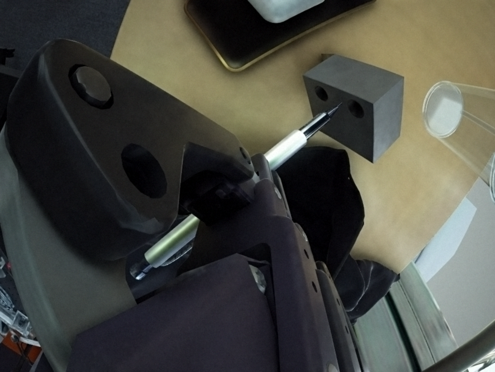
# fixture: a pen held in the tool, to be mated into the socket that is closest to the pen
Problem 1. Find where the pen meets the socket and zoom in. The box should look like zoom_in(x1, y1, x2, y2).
zoom_in(290, 50, 390, 150)
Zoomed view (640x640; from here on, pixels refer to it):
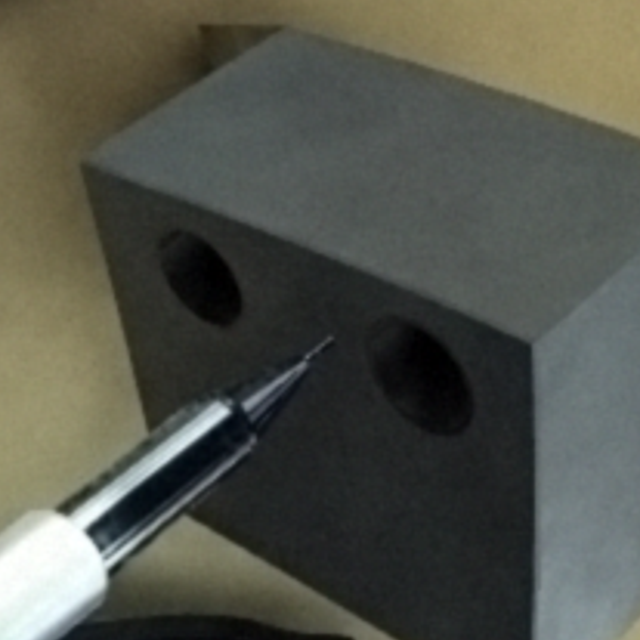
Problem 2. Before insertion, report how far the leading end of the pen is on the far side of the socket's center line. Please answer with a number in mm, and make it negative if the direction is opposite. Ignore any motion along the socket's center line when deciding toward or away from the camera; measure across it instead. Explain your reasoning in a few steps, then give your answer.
Leading end at (330, 341), socket at (418, 376)
Gap along the axis ≈ 2.4 mm
Pushed straight in, it lands at (346, 328)
Its miss has a component of 26.4 px away from the camera
Scale that way ≈ 6.28 px/mm
Offset = 26.4 / 6.28 = 4.2 mm
Answer: 4.2
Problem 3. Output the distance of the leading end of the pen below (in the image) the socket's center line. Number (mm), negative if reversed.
-7.4
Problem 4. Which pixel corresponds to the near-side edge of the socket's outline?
(448, 353)
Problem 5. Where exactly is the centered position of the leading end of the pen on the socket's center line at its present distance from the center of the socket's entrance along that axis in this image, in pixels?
(402, 389)
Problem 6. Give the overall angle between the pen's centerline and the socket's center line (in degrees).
2
